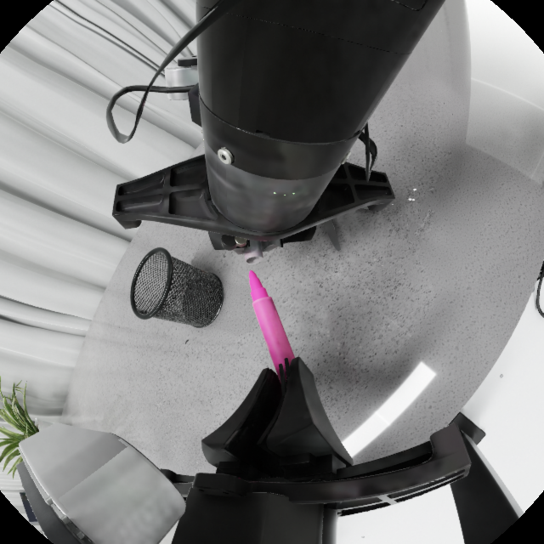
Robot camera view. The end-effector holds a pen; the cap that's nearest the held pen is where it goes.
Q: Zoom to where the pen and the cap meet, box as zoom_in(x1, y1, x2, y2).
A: zoom_in(210, 220, 310, 320)
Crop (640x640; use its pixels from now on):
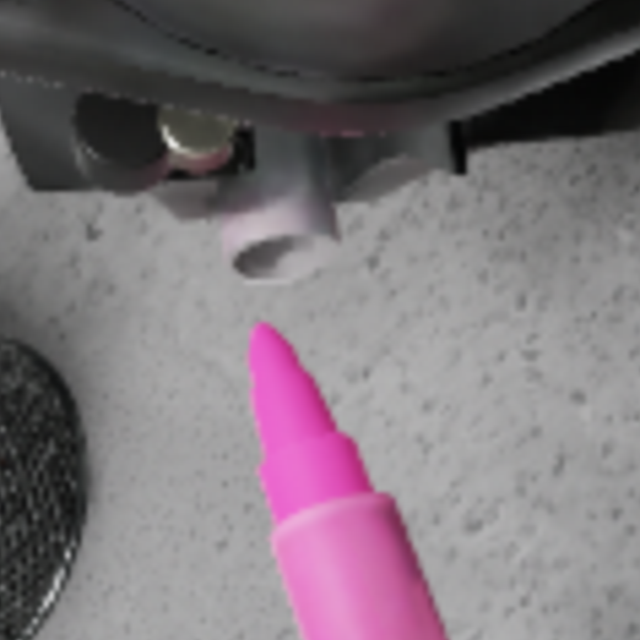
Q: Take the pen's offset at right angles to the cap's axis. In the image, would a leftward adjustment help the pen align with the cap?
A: No
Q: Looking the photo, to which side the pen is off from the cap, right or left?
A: Left
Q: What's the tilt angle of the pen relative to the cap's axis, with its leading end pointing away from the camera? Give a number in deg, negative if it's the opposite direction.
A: 1
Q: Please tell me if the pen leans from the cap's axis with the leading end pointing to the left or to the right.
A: Left
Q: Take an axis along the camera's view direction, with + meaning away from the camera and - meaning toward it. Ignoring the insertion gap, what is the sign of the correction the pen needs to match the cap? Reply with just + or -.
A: +
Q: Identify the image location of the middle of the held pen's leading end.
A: (259,324)
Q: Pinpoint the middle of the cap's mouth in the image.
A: (282,258)
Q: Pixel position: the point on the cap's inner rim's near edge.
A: (279,236)
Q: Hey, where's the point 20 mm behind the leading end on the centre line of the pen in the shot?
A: (314,479)
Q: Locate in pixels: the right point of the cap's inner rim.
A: (331,251)
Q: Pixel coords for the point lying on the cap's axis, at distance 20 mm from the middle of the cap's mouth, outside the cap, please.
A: (303,406)
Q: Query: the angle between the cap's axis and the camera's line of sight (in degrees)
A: 65 degrees
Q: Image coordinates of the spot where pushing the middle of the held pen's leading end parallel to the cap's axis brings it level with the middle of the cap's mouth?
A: (245,222)
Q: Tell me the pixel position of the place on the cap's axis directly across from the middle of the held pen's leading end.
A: (296,355)
